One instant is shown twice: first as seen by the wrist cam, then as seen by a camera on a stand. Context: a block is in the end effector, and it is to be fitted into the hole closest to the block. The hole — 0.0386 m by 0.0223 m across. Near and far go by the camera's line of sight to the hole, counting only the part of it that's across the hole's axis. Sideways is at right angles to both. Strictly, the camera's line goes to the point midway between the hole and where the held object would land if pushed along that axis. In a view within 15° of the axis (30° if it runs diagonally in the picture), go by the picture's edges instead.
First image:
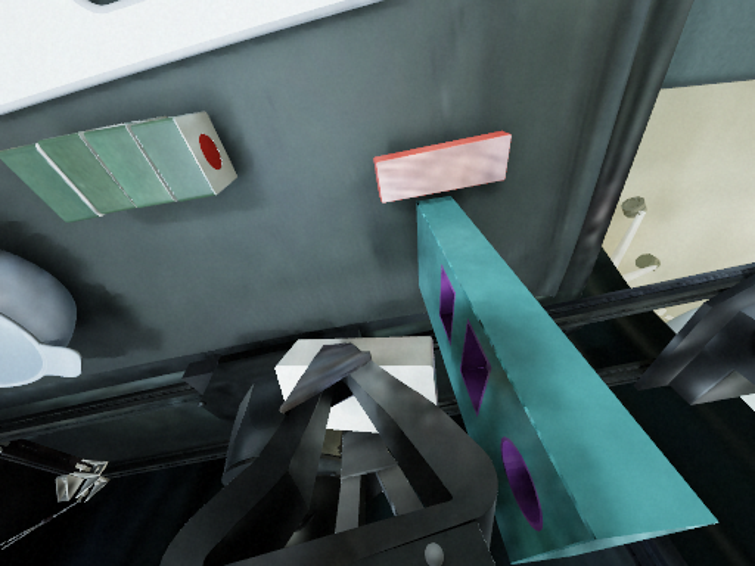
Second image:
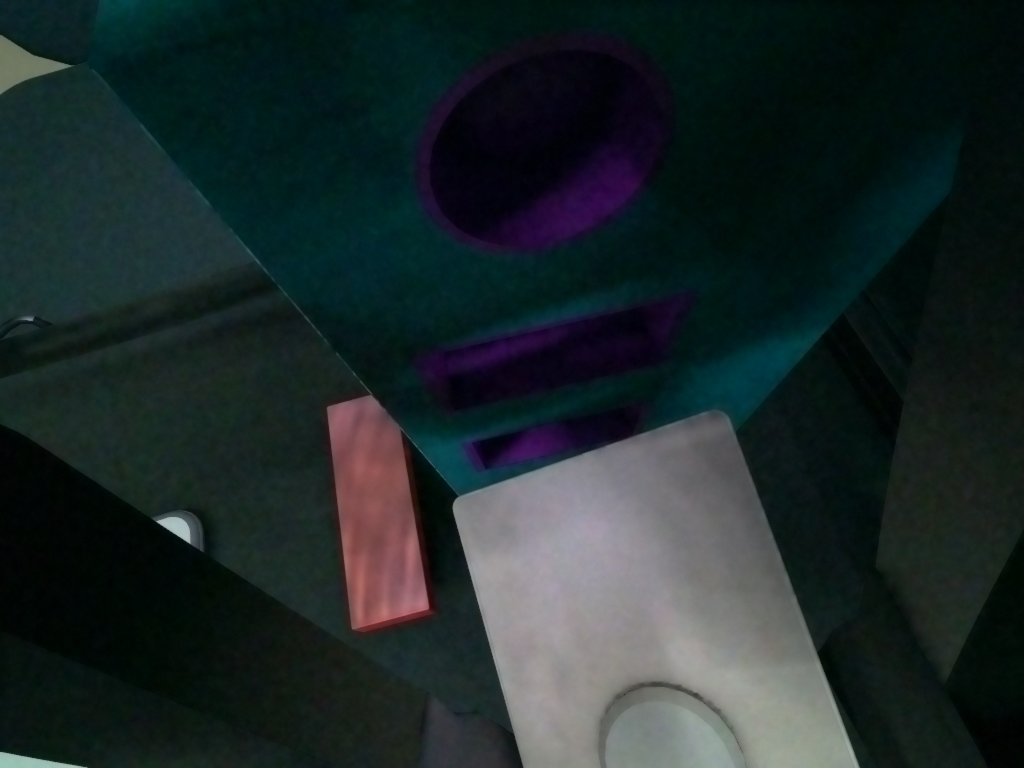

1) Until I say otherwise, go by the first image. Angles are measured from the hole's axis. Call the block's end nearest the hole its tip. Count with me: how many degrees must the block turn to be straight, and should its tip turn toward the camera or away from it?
9 degrees, away from the camera.
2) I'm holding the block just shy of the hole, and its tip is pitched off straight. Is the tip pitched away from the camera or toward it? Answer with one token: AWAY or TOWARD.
TOWARD
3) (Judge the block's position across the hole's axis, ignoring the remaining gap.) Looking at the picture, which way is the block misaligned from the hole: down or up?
Down
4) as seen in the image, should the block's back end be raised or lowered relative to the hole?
it should be lowered.
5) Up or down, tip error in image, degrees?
Down 10°
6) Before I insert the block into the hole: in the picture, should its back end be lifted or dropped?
Dropped
